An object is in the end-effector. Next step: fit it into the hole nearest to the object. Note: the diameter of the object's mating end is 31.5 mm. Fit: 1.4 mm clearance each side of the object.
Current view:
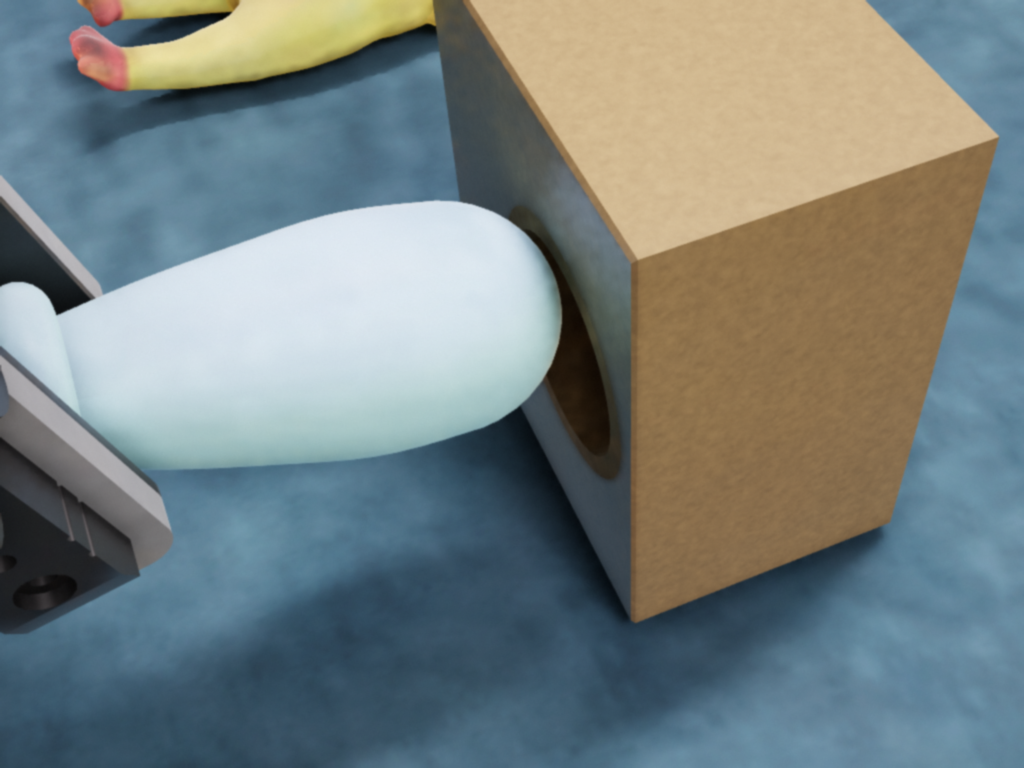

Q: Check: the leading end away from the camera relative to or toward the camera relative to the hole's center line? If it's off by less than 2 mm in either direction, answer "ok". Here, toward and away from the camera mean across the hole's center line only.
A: Toward
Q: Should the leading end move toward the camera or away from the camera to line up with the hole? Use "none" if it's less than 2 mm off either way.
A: Away
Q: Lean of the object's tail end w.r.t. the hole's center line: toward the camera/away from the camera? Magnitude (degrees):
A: 10° toward
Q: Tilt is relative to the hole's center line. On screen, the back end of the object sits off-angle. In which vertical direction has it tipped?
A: Up
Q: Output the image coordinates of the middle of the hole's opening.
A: (560, 343)
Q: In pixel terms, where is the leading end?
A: (550, 296)
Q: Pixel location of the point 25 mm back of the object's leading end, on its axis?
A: (374, 332)
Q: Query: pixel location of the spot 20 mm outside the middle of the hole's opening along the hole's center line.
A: (429, 389)
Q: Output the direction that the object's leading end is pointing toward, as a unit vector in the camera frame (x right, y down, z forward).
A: [0.91, -0.21, 0.35]
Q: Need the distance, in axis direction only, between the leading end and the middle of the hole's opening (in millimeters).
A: 1.5
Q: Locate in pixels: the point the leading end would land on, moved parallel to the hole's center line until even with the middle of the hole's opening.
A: (560, 292)
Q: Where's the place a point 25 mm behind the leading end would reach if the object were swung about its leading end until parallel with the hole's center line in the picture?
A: (375, 355)
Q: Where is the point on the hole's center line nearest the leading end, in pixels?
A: (551, 347)
